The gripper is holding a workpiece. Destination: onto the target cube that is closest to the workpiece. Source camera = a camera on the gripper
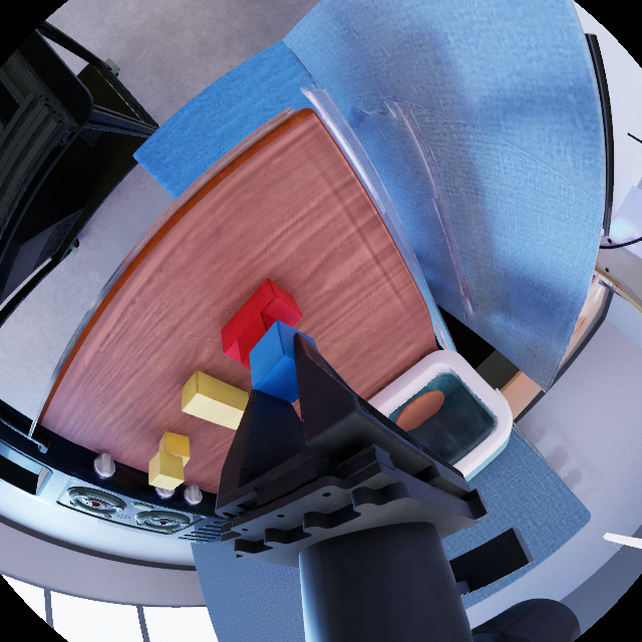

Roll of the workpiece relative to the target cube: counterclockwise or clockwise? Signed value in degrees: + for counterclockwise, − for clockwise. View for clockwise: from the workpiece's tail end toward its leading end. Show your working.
Across its leading end, its midline runs from (267, 361) to (296, 329)
Matched to the target cube, that would run from (265, 360) to (298, 330)
So it's rolled about 6° counterclockwise
Answer: 6

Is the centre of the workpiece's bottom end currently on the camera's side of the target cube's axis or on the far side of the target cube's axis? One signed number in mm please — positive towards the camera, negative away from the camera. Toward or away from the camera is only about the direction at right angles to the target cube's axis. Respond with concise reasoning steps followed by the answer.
Leading end at (281, 345), target cube at (272, 359)
Gap along the axis ≈ 6.6 mm
Pushed straight on, it lands at (278, 339)
Its miss has a component of 17.3 px towards the camera
Scale that way ≈ 1.19 px/mm
Offset = 17.3 / 1.19 = 14.5 mm
Answer: 14.5

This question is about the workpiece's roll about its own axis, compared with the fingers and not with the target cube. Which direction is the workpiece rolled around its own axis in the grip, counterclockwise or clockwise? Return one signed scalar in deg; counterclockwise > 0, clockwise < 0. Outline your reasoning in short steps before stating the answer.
Across its leading end, its midline runs from (267, 361) to (296, 329)
Square in the fingers, that would run from (265, 360) to (298, 330)
So it's rolled about 6° counterclockwise
Answer: 6

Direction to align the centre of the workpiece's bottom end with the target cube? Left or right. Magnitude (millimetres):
8.3 mm left

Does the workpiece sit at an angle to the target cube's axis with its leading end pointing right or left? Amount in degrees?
5 degrees right
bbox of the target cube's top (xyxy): [240, 333, 303, 382]
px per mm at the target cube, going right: 1.5
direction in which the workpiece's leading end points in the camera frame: [-0.25, -0.58, 0.77]
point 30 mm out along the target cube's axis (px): (283, 393)
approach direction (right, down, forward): [-0.34, -0.54, 0.77]
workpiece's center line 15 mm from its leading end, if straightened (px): (287, 362)
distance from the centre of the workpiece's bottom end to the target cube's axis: 16.7 mm
